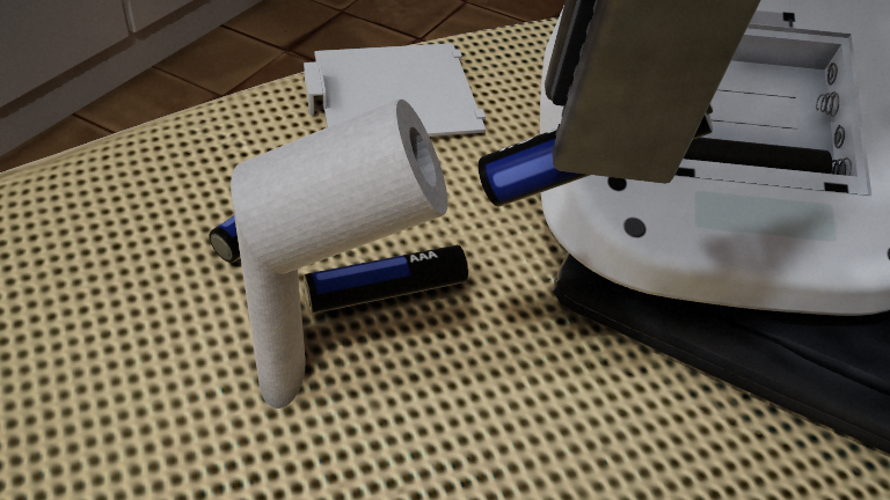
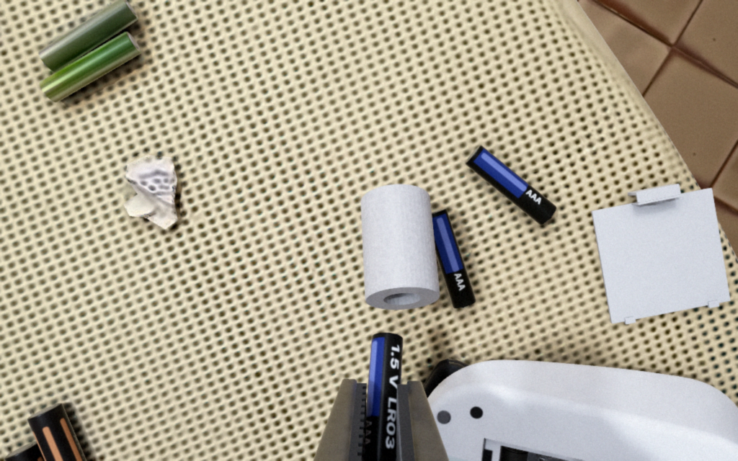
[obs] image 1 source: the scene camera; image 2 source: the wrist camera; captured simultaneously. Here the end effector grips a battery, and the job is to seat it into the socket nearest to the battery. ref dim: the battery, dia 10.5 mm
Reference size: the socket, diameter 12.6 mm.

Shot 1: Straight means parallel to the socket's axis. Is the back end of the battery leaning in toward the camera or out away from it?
toward
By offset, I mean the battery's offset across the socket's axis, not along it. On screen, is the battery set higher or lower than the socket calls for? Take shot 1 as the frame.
lower
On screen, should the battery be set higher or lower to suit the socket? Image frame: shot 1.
higher
